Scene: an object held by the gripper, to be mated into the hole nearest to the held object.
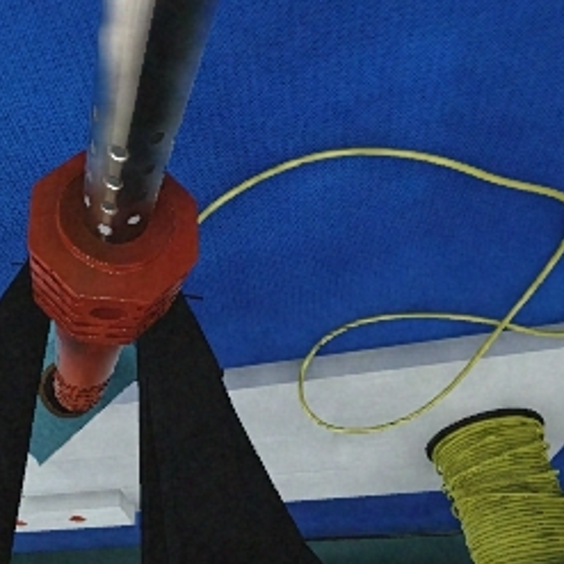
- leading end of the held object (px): [78, 387]
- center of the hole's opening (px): [69, 387]
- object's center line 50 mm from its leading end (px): [88, 343]
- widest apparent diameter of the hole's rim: 50 px
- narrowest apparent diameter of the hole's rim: 49 px
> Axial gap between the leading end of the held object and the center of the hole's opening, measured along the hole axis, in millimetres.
Hard to tell from nearly end-on: roughly 0 to 20 mm. A side view would settle it.
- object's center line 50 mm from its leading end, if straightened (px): [80, 372]
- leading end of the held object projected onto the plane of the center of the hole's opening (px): [78, 389]
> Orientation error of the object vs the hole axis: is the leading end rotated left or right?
left
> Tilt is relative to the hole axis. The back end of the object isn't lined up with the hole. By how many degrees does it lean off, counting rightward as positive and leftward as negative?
+2°
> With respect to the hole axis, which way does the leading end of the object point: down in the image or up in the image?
down
